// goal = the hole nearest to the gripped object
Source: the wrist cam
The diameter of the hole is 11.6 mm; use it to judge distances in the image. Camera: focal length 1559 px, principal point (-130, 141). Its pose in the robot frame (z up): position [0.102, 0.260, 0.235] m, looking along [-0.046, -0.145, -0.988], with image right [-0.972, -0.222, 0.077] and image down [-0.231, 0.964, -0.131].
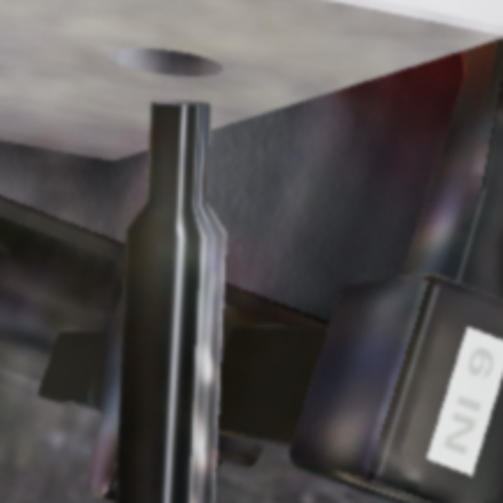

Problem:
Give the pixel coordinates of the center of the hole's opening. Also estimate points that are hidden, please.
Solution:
(165, 62)

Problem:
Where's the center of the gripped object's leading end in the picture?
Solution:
(180, 102)

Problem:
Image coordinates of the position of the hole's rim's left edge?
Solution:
(108, 55)

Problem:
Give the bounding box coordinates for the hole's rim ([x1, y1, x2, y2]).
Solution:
[108, 48, 224, 76]

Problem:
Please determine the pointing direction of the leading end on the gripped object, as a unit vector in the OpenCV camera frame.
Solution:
[0.02, -0.99, -0.10]

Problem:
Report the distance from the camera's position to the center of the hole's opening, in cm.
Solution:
16.1 cm

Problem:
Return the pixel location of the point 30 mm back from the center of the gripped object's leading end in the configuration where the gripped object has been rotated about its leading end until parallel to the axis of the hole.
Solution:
(142, 401)

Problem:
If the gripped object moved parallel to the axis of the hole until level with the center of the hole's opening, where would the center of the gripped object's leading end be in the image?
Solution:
(185, 64)

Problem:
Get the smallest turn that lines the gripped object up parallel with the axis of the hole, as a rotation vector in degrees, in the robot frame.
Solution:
[14, 1, -9]

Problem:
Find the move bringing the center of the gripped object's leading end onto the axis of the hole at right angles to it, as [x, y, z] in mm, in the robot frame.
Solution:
[1.8, 0.1, -0.9]

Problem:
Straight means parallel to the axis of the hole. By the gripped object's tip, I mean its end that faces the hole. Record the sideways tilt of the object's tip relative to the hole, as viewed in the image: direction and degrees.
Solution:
Left, 5.1°

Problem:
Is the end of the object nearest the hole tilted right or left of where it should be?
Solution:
left

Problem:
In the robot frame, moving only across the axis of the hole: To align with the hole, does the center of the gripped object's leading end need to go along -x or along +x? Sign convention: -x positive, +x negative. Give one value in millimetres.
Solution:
-1.8

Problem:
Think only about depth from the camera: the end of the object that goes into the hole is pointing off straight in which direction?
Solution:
Toward the camera

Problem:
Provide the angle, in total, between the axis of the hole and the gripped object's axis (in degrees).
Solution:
16.1 deg
